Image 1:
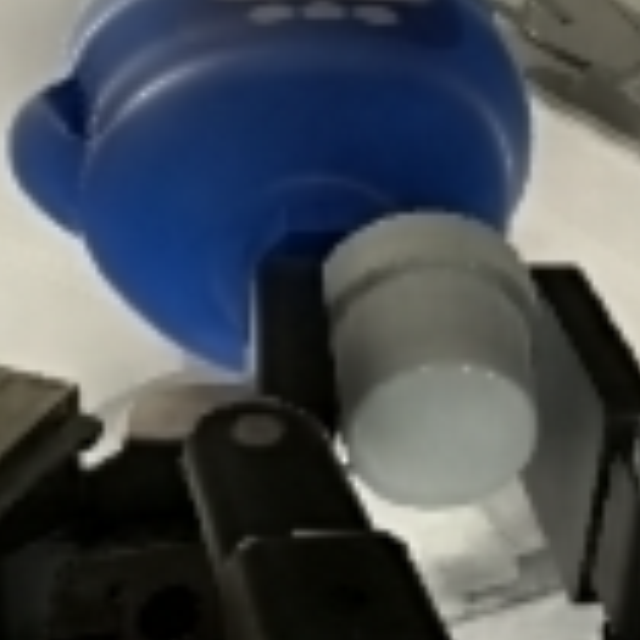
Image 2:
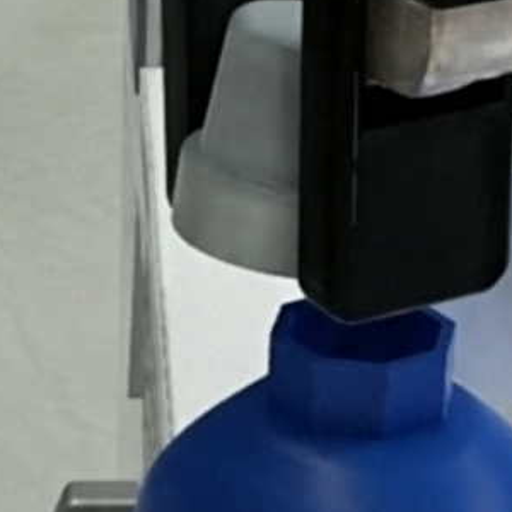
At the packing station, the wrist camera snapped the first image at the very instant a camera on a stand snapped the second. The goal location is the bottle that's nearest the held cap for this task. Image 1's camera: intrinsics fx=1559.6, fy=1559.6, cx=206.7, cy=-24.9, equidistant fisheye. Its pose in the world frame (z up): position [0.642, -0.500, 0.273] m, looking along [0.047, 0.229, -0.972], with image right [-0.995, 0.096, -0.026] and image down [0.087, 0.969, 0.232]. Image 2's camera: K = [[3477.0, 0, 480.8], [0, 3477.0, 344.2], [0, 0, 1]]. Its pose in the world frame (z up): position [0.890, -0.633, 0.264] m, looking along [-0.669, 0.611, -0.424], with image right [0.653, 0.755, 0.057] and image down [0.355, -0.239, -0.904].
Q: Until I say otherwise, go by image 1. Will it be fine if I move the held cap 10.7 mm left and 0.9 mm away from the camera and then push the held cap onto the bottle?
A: No. Swing the held cap's rear end 2.2 degrees right and 8.3 degrees towards the camera, pivoting on its leading end. Then make that move, and push it straight on.
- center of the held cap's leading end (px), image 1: (421, 306)
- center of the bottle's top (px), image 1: (323, 305)
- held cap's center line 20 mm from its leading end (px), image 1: (437, 418)
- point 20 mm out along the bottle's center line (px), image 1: (332, 389)
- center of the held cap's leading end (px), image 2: (288, 241)
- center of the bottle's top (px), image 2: (363, 327)
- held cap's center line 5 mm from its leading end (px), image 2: (296, 196)
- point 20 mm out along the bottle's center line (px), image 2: (371, 148)
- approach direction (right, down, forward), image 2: [-0.06, 0.90, 0.42]
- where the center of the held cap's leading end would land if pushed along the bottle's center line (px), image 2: (286, 296)
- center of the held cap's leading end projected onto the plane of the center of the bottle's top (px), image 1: (415, 282)
